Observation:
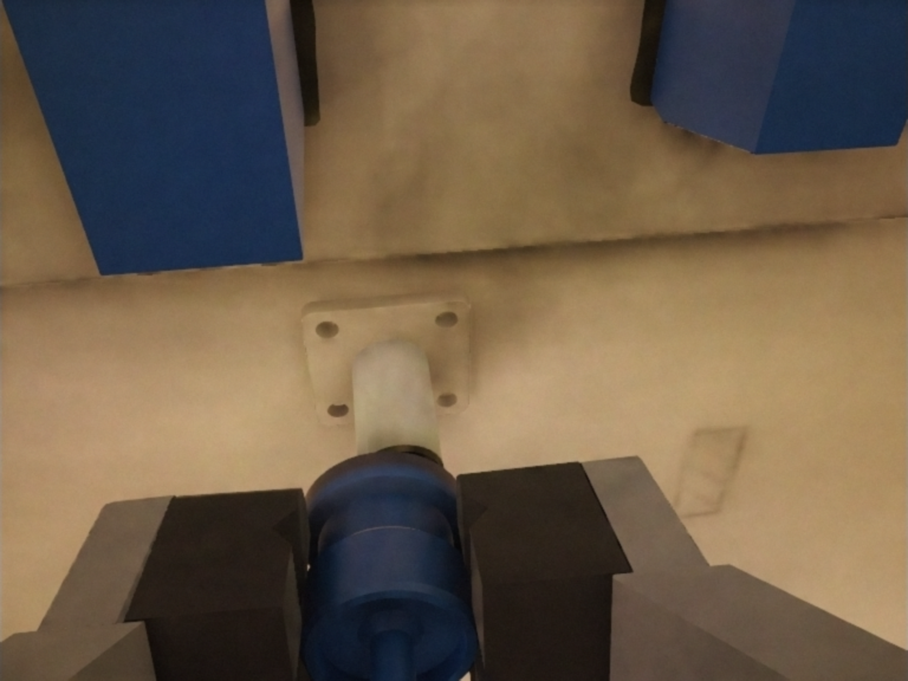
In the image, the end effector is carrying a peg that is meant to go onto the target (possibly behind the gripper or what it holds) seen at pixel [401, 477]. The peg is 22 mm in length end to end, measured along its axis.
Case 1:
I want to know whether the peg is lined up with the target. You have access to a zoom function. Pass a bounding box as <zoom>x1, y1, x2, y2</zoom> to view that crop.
<zoom>220, 261, 640, 681</zoom>
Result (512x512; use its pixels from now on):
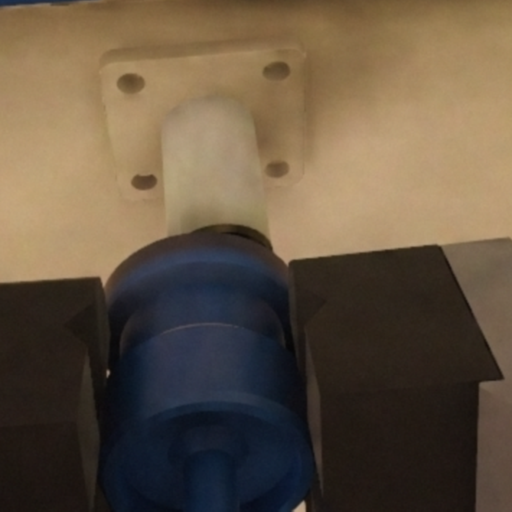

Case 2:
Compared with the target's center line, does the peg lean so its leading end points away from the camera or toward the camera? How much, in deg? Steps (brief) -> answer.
If it were straight, the peg would be seen about 55° from end-on
It's seen about 42° from end-on
Its back end leans 55 - 42 = 13° toward the camera, so its leading end points away from the camera
Final answer: 13° away

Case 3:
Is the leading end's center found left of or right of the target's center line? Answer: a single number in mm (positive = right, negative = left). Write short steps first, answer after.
Leading end at (200, 307), target at (221, 263)
Gap along the axis ≈ 6.7 mm
Pushed straight on, it lands at (194, 234)
Its miss has a component of 23.9 px left
Scale that way ≈ 12.92 px/mm
Offset = 23.9 / 12.92 = 1.8 mm
Final answer: -1.8

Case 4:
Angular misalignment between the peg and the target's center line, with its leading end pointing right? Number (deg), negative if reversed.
1

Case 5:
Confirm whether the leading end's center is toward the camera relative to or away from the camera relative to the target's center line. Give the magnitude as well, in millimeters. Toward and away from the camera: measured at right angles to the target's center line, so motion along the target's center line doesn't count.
4.0 mm toward

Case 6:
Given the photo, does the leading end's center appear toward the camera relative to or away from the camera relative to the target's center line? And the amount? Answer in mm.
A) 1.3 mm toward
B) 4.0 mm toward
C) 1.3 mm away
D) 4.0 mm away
B

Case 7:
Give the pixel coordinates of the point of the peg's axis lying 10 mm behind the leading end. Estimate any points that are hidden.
(206, 414)

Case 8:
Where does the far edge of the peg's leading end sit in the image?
(207, 379)

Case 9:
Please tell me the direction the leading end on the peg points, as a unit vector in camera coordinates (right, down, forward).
[-0.10, -0.51, 0.85]

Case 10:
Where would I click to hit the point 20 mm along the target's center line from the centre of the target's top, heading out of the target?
(246, 507)

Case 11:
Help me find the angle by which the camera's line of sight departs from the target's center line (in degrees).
53

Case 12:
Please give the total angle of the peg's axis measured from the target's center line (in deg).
13
